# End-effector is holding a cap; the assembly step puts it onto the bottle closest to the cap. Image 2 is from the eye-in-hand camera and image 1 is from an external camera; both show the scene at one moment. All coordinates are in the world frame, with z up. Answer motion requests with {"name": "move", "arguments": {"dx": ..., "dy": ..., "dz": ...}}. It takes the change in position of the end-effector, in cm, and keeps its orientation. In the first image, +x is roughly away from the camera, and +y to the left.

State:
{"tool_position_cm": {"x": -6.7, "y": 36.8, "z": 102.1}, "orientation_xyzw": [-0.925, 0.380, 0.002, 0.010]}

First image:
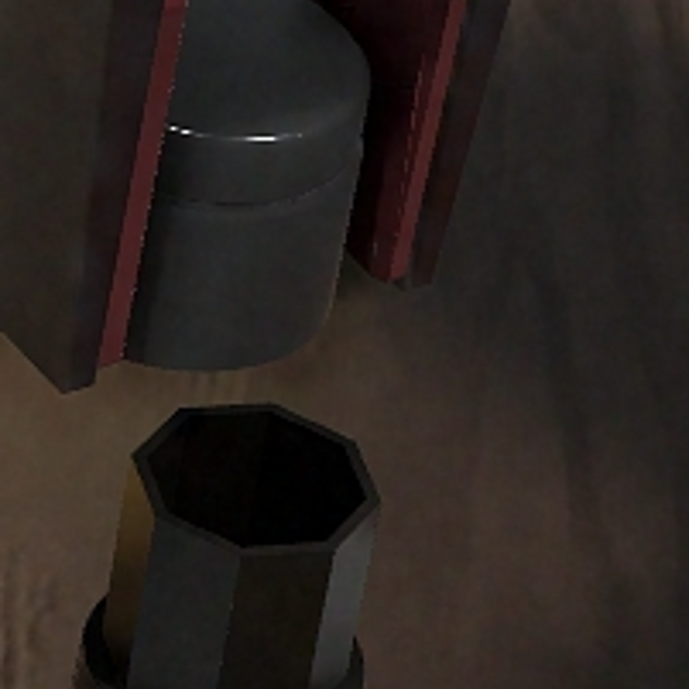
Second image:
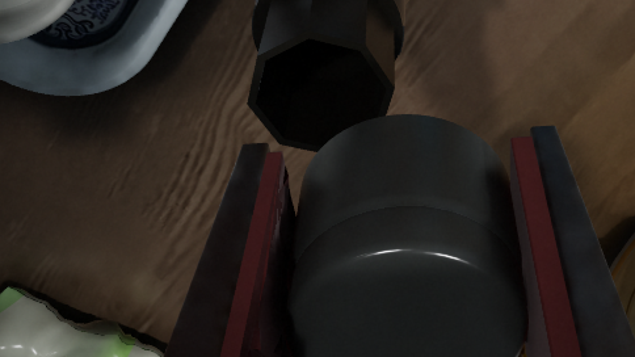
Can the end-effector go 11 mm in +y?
{"name": "move", "arguments": {"dx": 0.0, "dy": 1.1, "dz": 0.0}}

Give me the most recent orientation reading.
[-0.925, 0.380, 0.002, 0.010]
